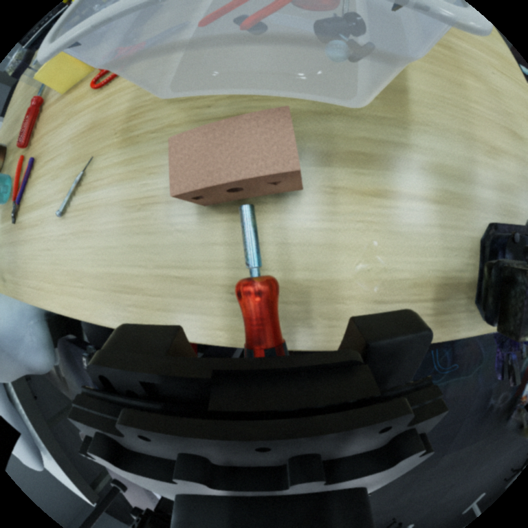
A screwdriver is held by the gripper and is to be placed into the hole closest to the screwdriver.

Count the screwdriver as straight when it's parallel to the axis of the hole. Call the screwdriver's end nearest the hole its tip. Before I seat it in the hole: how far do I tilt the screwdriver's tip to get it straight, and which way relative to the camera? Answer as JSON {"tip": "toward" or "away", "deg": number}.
{"tip": "toward", "deg": 6}

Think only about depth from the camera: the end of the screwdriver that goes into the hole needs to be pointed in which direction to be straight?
Toward the camera

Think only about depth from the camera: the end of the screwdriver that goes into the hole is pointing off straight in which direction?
Away from the camera

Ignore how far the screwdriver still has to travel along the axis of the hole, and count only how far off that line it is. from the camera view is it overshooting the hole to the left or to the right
to the right

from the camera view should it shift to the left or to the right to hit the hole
to the left

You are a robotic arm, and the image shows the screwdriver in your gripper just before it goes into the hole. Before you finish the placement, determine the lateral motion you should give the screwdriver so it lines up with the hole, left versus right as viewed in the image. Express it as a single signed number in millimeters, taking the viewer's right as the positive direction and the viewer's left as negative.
-6 mm
